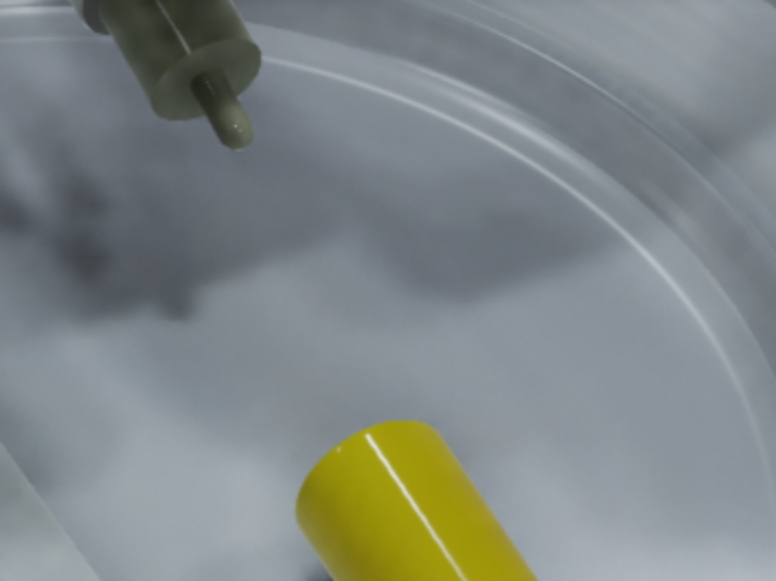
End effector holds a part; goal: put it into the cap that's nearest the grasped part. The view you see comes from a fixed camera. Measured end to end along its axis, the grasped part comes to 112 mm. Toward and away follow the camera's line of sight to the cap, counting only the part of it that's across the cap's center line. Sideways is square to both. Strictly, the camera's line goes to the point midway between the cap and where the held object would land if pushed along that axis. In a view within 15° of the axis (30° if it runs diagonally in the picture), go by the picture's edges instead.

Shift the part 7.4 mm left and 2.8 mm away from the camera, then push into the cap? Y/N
No. Tilt the part's tail end 4° left and 8° away from the camera, pivoting on its leading end. Then make that move, and guide it straight in.
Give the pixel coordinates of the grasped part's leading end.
(244, 146)
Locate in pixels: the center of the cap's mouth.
(369, 482)
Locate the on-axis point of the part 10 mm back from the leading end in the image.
(195, 61)
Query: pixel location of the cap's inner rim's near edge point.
(342, 442)
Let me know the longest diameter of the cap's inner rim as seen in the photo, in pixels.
163 px
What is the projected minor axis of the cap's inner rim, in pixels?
94 px
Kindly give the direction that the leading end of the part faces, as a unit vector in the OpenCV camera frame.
[0.43, 0.79, -0.45]
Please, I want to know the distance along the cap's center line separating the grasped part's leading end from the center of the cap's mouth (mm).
35.4 mm
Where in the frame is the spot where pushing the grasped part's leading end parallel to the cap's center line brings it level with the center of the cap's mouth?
(430, 416)
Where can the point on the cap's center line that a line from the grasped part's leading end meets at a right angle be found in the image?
(186, 210)
